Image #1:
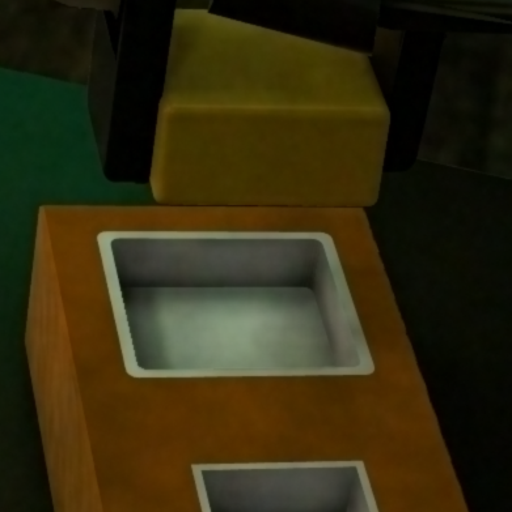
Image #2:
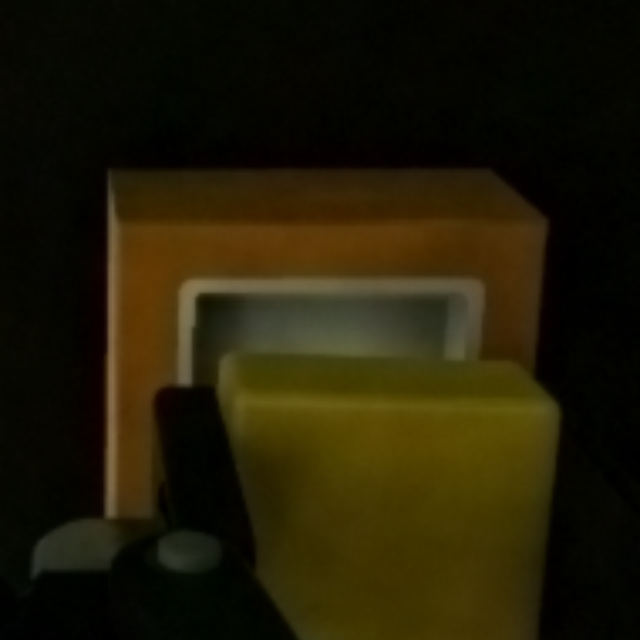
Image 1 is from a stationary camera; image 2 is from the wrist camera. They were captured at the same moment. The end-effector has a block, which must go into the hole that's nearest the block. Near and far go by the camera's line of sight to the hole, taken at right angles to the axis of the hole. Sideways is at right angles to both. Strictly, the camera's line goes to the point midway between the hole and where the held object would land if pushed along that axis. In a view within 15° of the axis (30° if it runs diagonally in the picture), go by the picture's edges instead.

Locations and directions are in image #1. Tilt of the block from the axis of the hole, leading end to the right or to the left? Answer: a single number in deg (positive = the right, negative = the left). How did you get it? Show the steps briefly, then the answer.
Leading end at [250, 154]
10 mm back along its center line: [258, 94]
If it were straight, that would be at [260, 96]
The difference has a component of 2.4 px to the left
At about 7.04 px/mm, that's 2.4 / 7.04 = 0.3 mm
Its back end leans asin(0.3 / 10) = 2° that way, so its leading end points to the right
Answer: 2
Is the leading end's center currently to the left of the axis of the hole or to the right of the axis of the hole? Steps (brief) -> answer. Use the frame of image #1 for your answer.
Leading end at [250, 154], hole at [233, 301]
Gap along the axis ≈ 26.0 mm
Pushed straight in, it lands at [227, 294]
Its miss has a component of 7.1 px to the left
Scale that way ≈ 6.68 px/mm
Offset = 7.1 / 6.68 = 1.1 mm
Answer: left
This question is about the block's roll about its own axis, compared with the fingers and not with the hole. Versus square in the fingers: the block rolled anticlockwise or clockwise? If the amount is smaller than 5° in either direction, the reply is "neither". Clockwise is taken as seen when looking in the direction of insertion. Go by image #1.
neither
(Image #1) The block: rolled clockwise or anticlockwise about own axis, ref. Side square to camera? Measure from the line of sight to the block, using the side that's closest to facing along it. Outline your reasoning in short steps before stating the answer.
Across its leading end, its midline runs from [140, 152] to [358, 155]
Square to the camera, that would run from [140, 139] to [360, 168]
So it's rolled about 12° anticlockwise
Answer: anticlockwise
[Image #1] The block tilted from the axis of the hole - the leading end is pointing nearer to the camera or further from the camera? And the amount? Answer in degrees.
4° nearer
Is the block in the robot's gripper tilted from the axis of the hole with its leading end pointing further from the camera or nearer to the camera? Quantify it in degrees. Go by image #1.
4° nearer
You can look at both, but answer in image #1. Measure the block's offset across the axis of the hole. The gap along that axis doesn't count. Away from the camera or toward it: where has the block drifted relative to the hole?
Away from it
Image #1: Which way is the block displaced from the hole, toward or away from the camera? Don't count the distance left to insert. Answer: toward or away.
away
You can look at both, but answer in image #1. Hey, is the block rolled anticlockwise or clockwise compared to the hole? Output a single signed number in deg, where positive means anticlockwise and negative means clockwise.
-2
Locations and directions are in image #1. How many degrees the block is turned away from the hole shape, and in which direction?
2° clockwise
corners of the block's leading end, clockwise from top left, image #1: [128, 99], [340, 104], [378, 210], [153, 208]
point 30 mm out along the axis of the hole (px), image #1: [261, 138]
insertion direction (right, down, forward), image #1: [-0.17, 0.79, 0.59]
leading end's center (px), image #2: [359, 486]
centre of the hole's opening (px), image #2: [325, 412]
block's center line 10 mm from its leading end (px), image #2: [376, 521]
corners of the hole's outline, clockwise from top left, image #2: [194, 292], [469, 291], [450, 526], [188, 526]
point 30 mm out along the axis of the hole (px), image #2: [371, 517]
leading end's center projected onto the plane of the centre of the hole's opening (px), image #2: [321, 399]
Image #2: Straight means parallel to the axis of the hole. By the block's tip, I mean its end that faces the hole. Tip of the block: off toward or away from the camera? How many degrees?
Away, 4°
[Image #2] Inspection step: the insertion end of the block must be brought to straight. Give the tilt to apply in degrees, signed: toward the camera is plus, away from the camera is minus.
4°
